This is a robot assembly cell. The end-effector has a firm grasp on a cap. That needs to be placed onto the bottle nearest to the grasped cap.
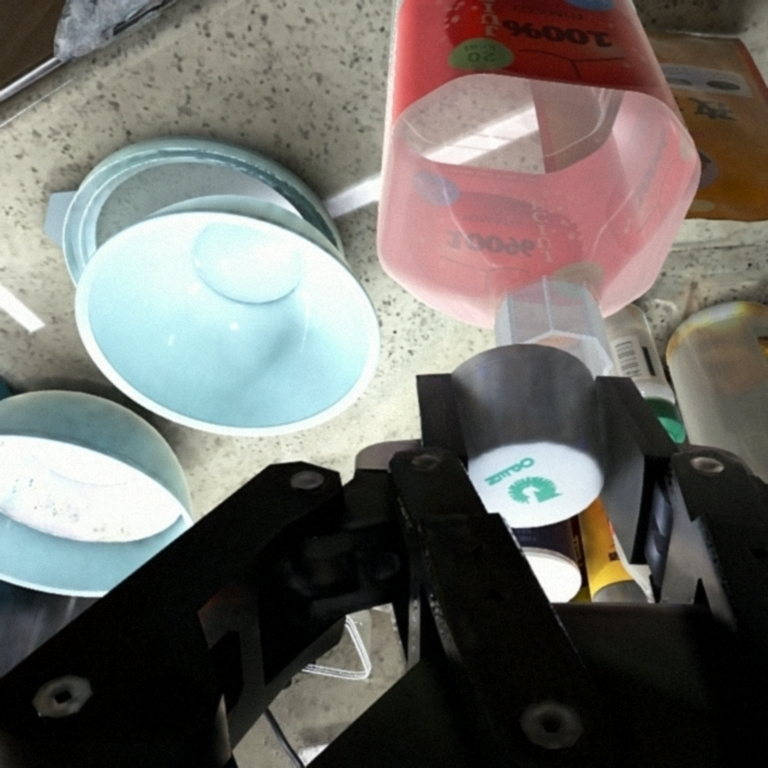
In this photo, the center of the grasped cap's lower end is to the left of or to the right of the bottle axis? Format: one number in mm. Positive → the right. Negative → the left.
-9
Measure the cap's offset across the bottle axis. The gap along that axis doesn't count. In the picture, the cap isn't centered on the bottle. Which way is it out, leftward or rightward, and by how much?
Leftward, 9 mm
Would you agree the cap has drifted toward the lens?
Yes
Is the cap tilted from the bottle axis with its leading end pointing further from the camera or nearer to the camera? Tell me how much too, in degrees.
Nearer, 1°
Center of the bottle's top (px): x=555, y=370
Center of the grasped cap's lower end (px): x=516, y=397
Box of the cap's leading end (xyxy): [439, 342, 595, 444]
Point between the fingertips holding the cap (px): x=518, y=414
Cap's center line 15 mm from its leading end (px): x=524, y=453
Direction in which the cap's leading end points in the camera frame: [0.01, -0.73, 0.68]
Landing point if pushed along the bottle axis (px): x=508, y=326
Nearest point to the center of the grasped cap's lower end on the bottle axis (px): x=566, y=441
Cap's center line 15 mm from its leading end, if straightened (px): x=522, y=452
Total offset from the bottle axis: 19 mm
